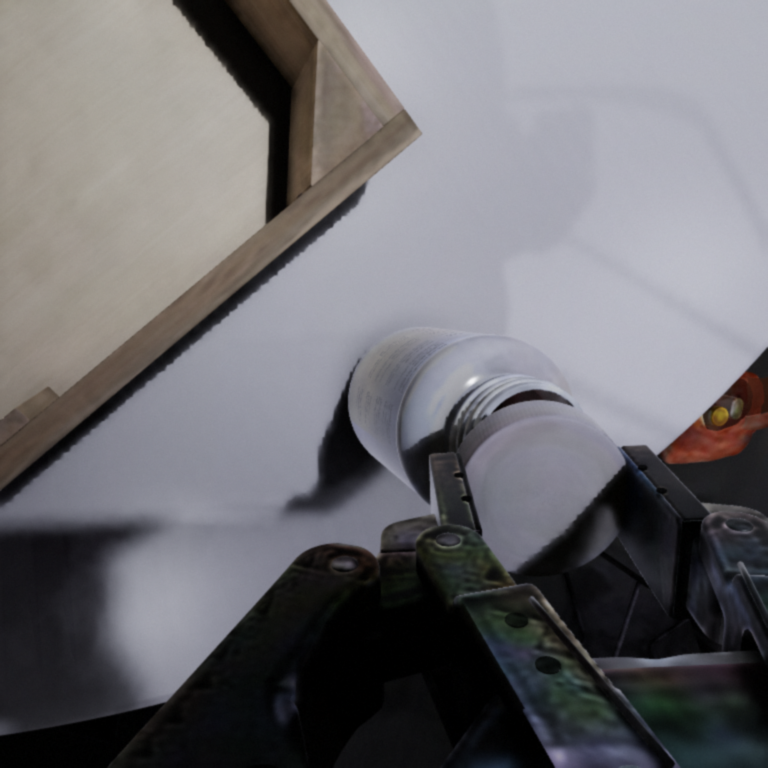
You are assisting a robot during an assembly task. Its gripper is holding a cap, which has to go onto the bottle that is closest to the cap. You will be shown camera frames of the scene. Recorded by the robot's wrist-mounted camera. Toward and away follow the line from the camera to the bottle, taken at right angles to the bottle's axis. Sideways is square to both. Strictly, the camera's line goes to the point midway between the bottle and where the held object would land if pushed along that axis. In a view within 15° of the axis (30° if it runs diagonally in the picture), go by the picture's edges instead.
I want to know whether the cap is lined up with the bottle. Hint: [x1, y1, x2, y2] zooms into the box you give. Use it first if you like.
[420, 340, 700, 620]
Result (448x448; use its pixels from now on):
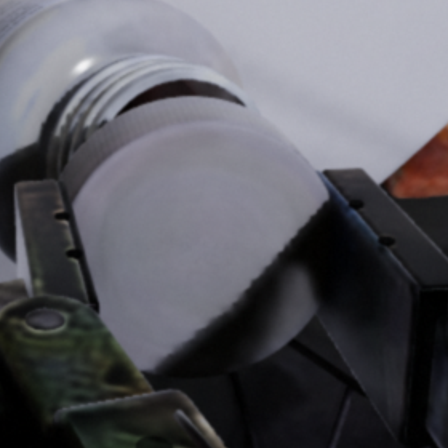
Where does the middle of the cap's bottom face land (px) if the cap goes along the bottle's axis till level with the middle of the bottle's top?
[142, 203]
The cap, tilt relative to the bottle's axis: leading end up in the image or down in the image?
Up
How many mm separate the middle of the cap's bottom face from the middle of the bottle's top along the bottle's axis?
13.3 mm
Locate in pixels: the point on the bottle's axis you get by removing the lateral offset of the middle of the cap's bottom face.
[223, 193]
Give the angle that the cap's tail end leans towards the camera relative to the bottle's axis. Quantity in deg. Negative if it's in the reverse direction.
9
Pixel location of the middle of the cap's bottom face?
[181, 223]
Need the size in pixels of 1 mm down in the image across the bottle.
6.2
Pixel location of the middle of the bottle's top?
[181, 175]
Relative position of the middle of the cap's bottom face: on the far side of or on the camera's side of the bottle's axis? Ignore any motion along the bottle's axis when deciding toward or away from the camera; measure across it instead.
Camera's side
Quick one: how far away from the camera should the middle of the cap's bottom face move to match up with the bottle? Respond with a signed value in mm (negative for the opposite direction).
4.2
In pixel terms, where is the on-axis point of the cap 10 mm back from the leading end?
[197, 253]
